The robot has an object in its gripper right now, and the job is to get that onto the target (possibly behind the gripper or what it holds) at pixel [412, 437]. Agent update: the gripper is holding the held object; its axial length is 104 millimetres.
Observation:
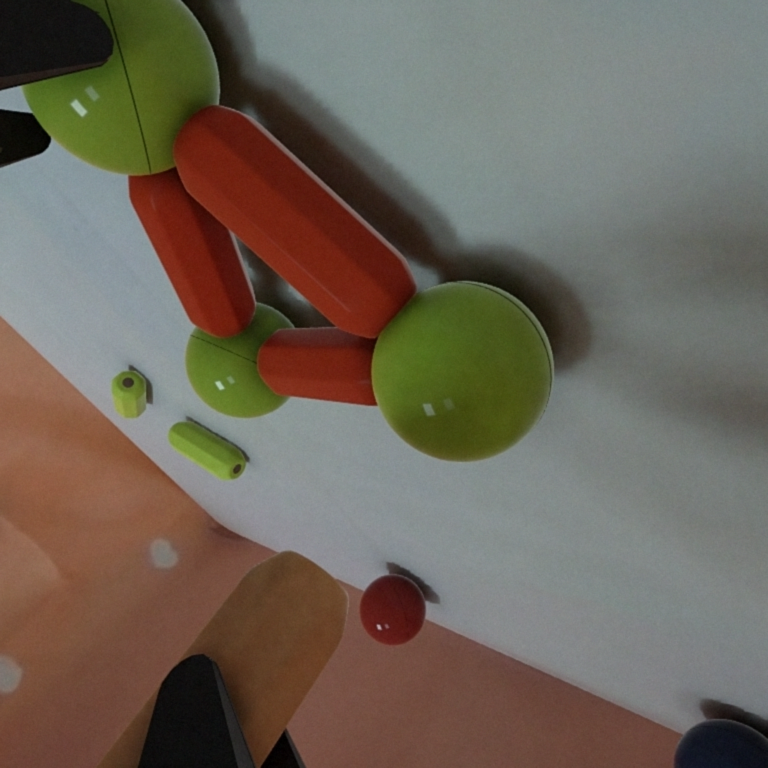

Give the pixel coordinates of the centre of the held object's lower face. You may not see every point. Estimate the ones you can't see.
(404, 450)
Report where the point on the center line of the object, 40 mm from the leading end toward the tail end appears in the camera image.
(264, 649)
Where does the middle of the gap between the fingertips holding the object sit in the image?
(221, 683)
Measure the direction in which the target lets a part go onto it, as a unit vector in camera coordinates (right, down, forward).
[0.57, -0.69, 0.45]
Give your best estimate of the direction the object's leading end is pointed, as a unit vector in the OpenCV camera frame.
[0.54, -0.69, 0.48]
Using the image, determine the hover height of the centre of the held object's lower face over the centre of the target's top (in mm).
2.3 mm
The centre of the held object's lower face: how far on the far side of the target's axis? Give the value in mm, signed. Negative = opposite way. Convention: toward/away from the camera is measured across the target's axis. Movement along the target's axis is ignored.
1.6
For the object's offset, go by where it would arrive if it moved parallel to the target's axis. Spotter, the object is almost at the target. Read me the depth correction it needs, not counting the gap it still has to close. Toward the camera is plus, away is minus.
+1.6 mm
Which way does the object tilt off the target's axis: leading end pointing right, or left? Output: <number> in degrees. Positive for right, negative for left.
-1
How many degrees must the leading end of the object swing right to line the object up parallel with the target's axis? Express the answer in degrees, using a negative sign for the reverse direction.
1
